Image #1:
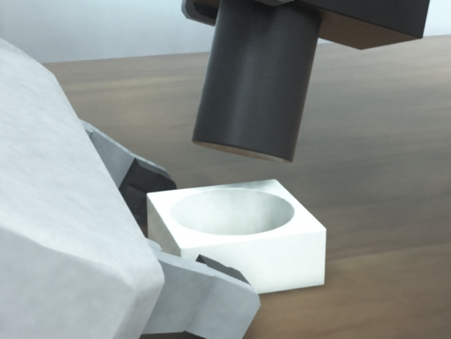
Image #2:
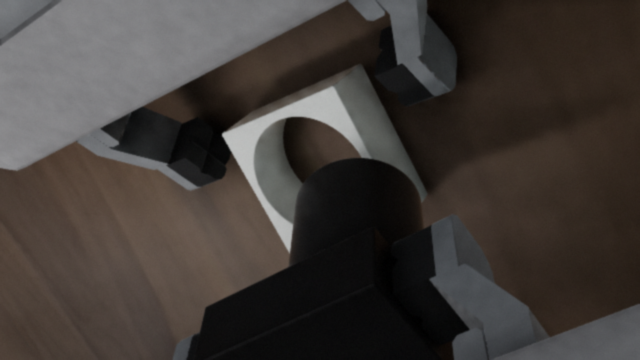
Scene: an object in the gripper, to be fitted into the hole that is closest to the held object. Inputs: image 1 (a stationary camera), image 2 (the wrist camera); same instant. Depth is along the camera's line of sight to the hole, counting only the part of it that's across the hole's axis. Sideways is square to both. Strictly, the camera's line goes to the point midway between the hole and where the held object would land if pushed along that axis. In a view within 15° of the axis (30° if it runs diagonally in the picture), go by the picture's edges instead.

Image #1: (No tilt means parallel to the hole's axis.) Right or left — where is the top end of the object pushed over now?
It is pushed over to the right.
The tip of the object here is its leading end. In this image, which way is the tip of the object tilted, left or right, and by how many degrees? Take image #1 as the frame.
Left, 12 degrees
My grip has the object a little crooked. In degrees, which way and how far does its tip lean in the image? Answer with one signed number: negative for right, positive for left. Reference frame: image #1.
12°
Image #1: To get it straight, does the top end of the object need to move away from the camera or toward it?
Toward
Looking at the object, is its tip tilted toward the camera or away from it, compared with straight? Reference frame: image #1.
toward
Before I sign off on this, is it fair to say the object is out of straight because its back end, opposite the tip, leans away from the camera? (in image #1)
Yes
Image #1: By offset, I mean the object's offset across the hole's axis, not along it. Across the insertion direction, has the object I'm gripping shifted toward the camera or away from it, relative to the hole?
It has shifted away from the camera.
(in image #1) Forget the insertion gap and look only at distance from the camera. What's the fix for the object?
Move it toward the camera.
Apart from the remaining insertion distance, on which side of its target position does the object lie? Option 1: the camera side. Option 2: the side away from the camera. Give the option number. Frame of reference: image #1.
2
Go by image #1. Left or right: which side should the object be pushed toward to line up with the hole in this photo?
left
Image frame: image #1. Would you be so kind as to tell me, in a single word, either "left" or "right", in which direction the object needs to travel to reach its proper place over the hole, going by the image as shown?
left
